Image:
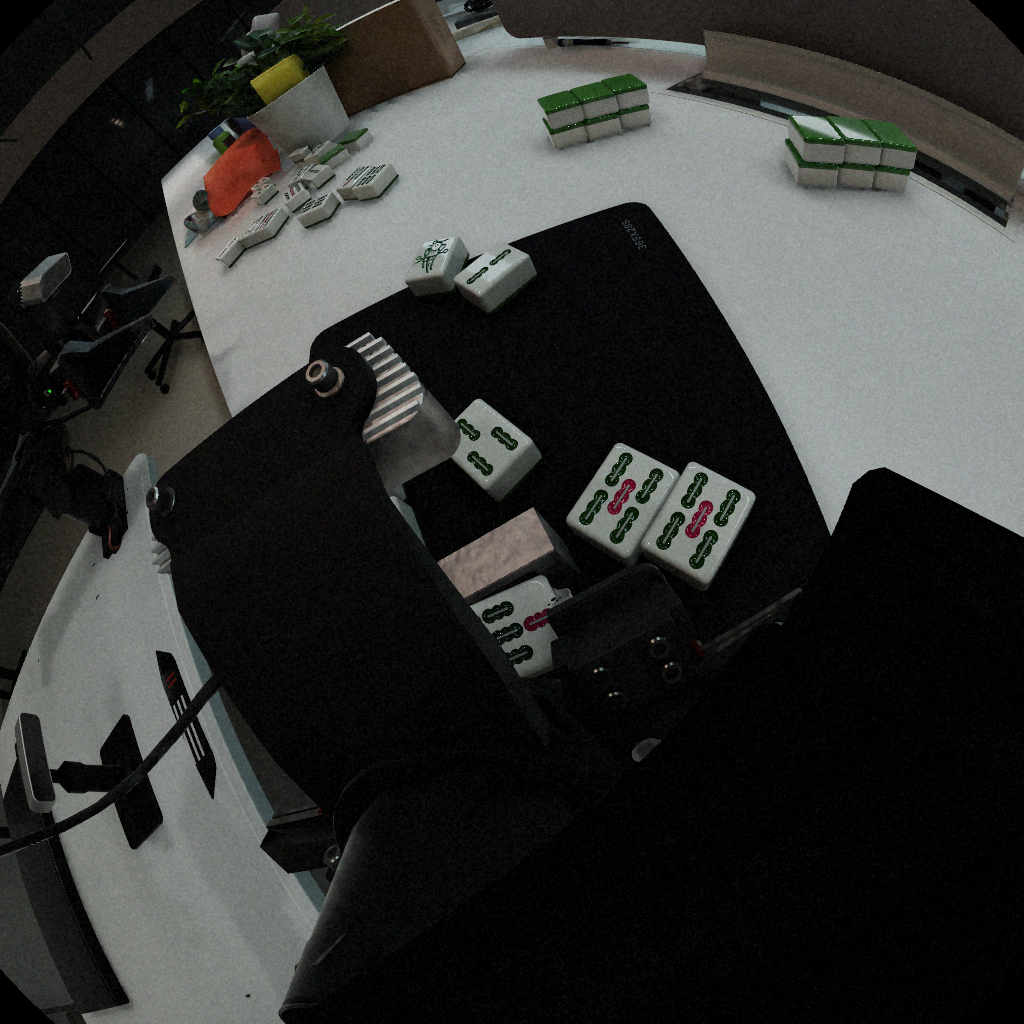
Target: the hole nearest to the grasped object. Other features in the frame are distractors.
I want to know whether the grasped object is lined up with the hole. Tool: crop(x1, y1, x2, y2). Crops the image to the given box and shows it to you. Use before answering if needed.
crop(380, 510, 570, 700)
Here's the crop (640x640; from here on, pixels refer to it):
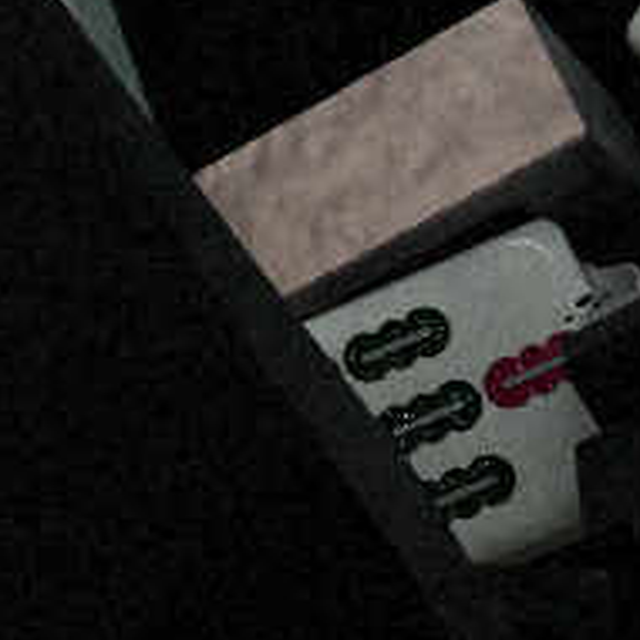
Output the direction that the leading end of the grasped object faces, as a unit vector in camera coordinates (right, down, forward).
[-0.38, -0.81, 0.44]
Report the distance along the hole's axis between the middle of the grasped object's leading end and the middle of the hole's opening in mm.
1.9 mm
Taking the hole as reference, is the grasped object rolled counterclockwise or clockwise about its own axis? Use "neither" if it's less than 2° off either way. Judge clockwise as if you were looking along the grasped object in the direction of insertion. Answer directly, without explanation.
clockwise
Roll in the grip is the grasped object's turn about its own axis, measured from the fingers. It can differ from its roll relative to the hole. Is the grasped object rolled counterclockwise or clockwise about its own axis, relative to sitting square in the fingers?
clockwise
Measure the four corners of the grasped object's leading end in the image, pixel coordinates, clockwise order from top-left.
(194, 362), (549, 207), (562, 259), (243, 399)
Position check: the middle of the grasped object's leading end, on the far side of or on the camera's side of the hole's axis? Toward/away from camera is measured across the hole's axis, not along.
camera's side
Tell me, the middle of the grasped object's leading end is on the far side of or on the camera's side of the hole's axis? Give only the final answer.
camera's side
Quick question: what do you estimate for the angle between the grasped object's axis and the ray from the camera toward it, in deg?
73°
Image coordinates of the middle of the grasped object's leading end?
(387, 309)
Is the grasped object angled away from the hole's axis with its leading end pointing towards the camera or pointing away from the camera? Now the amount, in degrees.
towards, 1°
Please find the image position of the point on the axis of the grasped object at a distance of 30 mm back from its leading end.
(487, 541)
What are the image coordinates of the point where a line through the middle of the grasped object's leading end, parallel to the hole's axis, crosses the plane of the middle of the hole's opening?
(381, 295)
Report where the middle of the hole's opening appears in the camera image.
(382, 310)
